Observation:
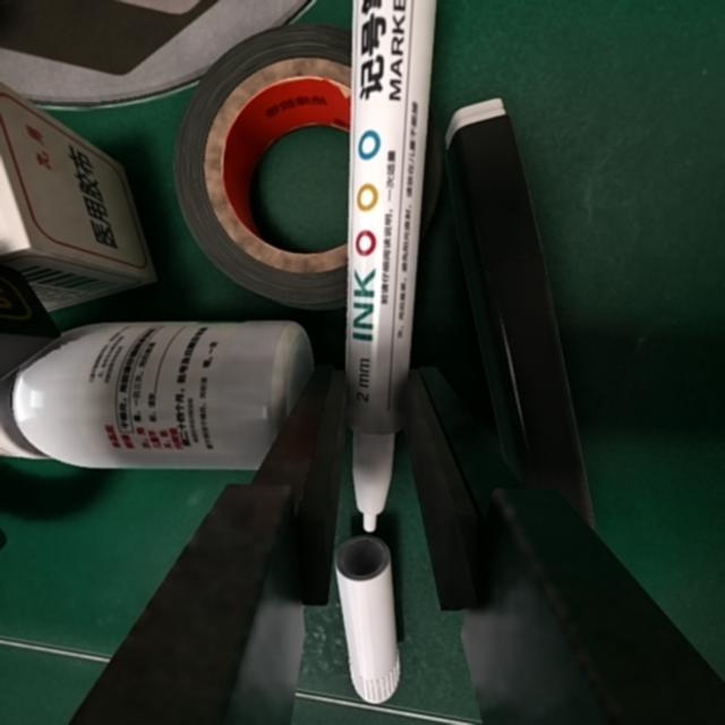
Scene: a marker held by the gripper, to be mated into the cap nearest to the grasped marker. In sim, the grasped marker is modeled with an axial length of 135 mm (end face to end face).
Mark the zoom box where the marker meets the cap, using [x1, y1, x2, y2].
[270, 430, 460, 620]
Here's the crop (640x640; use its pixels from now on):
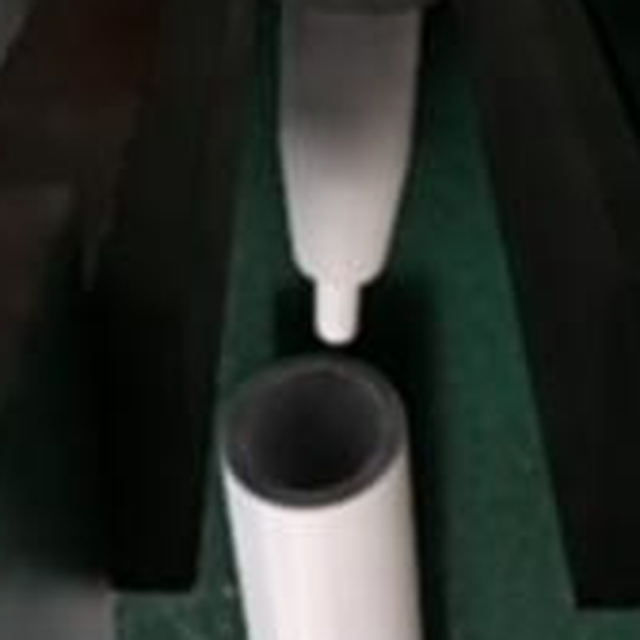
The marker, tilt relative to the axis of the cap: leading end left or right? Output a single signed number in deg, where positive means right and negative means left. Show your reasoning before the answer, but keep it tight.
Leading end at (335, 338)
20 mm back along its center line: (346, 119)
If it were straight, that would be at (312, 116)
The difference has a component of 32.6 px right
At about 13.06 px/mm, that's 32.6 / 13.06 = 2.5 mm
Its back end leans asin(2.5 / 20) = 7° that way, so its leading end points left
Final answer: -7
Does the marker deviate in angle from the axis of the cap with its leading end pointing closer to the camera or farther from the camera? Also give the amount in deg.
Farther, 2°
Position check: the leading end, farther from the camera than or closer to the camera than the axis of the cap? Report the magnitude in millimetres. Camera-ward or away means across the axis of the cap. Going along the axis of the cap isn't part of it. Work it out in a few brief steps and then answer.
Leading end at (335, 338), cap at (312, 424)
Gap along the axis ≈ 4.6 mm
Pushed straight in, it lands at (340, 386)
Its miss has a component of 34.0 px farther from the camera
Scale that way ≈ 10.22 px/mm
Offset = 34.0 / 10.22 = 3.3 mm
Final answer: Farther, 3.3 mm
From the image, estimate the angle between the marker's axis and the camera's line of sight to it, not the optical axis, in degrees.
47°
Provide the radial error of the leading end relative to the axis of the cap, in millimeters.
4.2 mm
